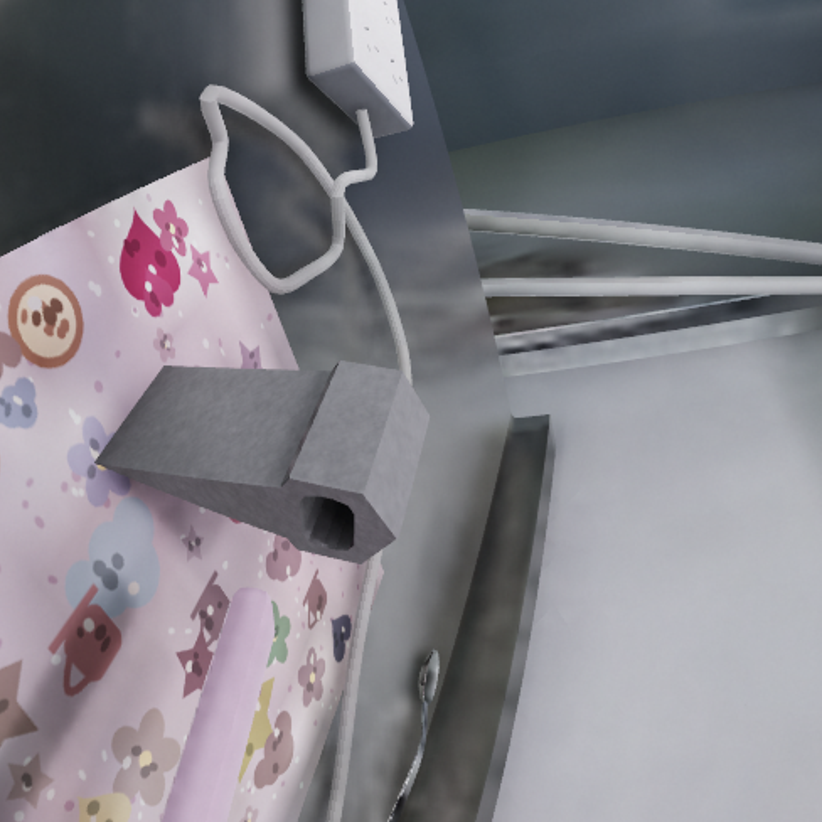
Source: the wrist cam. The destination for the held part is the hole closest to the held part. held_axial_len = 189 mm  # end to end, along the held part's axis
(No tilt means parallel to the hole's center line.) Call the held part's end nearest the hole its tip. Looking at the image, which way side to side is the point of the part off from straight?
Left

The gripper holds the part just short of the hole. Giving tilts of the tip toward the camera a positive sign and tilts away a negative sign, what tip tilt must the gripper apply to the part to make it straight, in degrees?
+9.3°

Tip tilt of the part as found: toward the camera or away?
As found, the tip is tilted 9.3° away from the camera.

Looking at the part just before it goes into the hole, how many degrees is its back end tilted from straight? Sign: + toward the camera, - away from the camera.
+9.3°

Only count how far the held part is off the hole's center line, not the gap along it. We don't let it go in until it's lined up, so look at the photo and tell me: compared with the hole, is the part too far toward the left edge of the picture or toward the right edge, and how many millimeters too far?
Toward the left edge, 7.4 mm

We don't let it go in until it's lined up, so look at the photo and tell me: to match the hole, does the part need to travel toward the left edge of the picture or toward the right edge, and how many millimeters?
Toward the right edge, 7.4 mm
